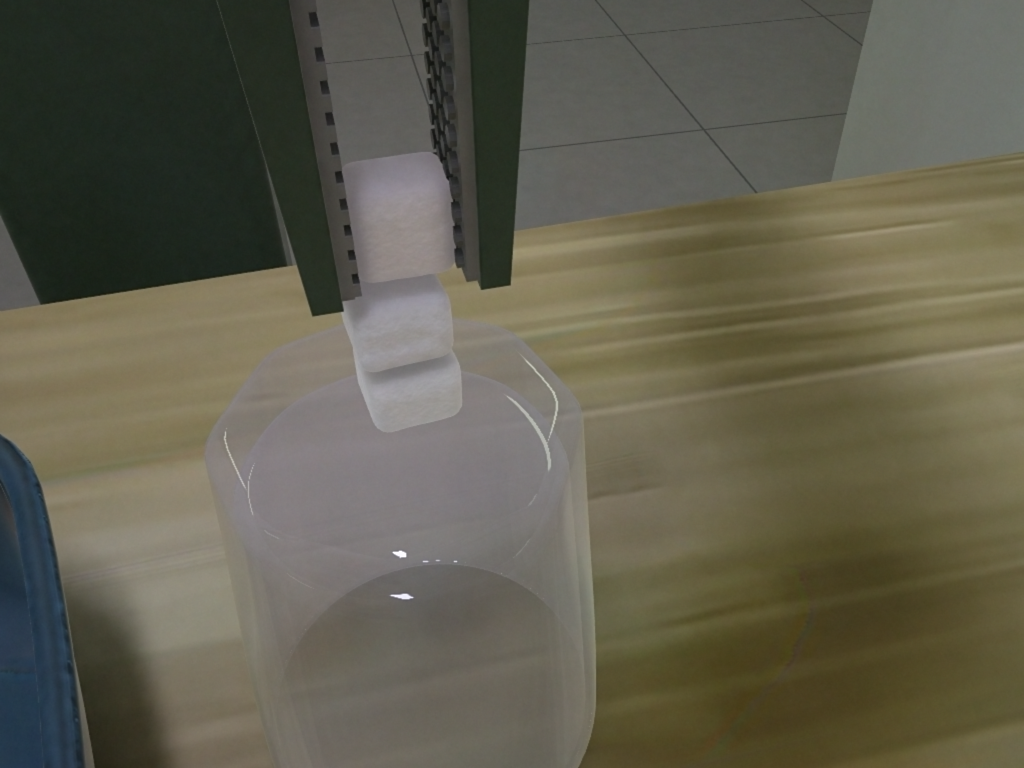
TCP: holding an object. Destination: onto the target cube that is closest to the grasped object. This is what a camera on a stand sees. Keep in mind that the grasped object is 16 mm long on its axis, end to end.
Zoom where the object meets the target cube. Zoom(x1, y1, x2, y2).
zoom(260, 100, 530, 370)
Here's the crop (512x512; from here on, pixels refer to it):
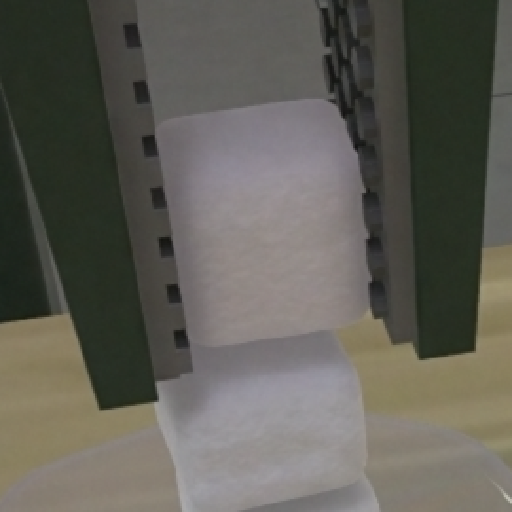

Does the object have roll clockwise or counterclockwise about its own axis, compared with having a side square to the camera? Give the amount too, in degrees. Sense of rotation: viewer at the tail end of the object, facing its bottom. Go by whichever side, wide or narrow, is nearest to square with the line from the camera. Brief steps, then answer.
Across its bottom, its midline runs from [179, 321] to [361, 292]
Square to the camera, that would run from [178, 316] to [363, 297]
So it's rolled about 6° counterclockwise
Final answer: counterclockwise, 6°

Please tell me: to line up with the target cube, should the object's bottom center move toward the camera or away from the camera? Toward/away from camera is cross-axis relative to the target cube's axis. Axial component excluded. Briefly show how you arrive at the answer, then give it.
Bottom at [271, 307], target cube at [248, 341]
Gap along the axis ≈ 2.7 mm
Pushed straight on, it lands at [274, 333]
Its miss has a component of 5.5 px away from the camera
Scale that way ≈ 6.71 px/mm
Offset = 5.5 / 6.71 = 0.8 mm
Final answer: toward

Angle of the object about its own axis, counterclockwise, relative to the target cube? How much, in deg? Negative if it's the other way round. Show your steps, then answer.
Across its bottom, its midline runs from [179, 321] to [361, 292]
Matched to the target cube, that would run from [180, 326] to [359, 288]
So it's rolled about 5° clockwise
Final answer: -5

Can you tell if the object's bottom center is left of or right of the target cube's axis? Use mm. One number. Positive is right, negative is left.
2.2

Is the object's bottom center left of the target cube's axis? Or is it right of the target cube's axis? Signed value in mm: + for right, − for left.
2.2
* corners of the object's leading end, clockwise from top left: [170, 281], [347, 254], [376, 333], [188, 363]
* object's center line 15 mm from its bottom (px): [253, 148]
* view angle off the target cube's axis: 55°
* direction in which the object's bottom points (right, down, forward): [0.01, 0.74, 0.67]
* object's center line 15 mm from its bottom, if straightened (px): [253, 147]
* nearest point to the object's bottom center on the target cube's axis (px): [245, 315]
